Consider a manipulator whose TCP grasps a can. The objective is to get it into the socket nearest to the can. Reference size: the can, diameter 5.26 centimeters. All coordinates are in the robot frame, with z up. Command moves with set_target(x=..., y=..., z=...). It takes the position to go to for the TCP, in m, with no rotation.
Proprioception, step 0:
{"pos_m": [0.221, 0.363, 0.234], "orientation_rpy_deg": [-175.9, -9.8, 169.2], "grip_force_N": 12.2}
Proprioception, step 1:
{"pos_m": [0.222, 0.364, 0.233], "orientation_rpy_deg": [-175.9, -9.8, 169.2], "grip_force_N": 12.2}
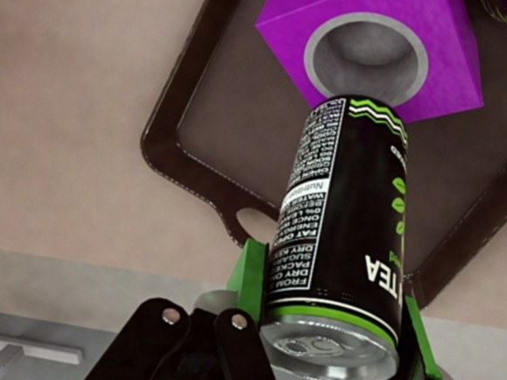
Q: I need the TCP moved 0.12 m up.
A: set_target(x=0.222, y=0.364, z=0.353)

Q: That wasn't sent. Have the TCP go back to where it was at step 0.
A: set_target(x=0.221, y=0.363, z=0.234)
